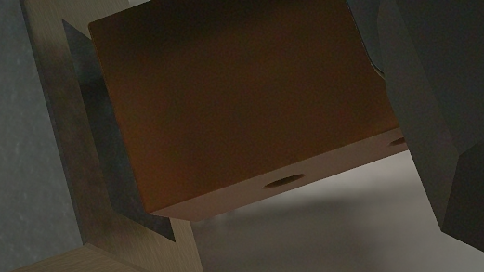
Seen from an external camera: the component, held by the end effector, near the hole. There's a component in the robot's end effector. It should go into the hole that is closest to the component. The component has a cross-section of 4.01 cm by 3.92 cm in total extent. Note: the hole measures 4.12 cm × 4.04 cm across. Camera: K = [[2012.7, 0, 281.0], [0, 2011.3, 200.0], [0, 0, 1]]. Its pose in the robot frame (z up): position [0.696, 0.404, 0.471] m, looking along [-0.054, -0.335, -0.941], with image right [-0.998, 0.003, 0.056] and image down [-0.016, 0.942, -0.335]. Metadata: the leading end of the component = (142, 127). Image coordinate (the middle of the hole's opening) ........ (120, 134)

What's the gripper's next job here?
Roll the component 8 degrees clockwise, as seen from its rear end. Then slide it straight in.
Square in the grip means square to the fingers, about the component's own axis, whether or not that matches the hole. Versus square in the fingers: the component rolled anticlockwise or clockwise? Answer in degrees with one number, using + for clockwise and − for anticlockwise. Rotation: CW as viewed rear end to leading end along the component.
-25
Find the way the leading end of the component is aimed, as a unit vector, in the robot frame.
[0.91, 0.23, -0.33]
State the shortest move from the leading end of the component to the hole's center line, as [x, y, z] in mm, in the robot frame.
[0.1, 0.0, 0.3]
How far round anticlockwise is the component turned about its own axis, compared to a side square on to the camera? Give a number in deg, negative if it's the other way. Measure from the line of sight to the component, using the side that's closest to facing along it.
-10
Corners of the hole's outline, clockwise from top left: (61, 17), (128, 66), (176, 243), (112, 209)
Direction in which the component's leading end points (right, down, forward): [-0.93, 0.32, 0.18]
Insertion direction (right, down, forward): [-0.93, 0.32, 0.19]
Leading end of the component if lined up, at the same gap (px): (141, 126)
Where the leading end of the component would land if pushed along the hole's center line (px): (121, 134)
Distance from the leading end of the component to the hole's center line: 0 mm
